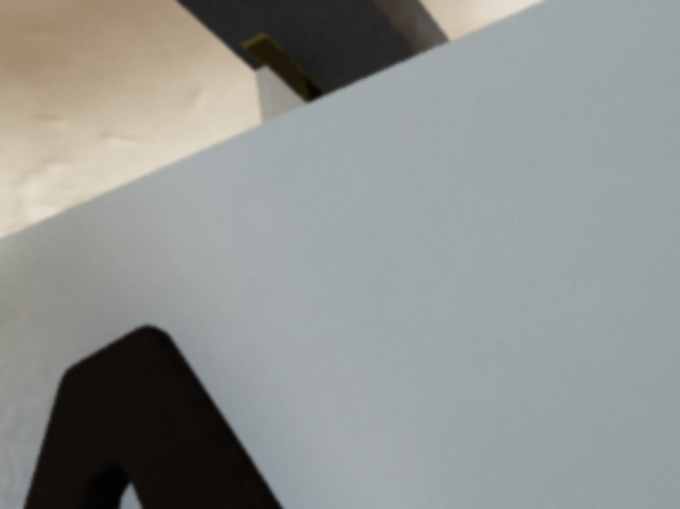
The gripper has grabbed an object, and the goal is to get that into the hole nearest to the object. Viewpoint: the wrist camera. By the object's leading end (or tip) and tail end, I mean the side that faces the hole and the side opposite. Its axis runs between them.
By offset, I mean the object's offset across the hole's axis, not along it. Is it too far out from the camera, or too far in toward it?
Too far out from the camera, 4 mm.
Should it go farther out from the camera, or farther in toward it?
Farther in toward the camera, 4 mm.
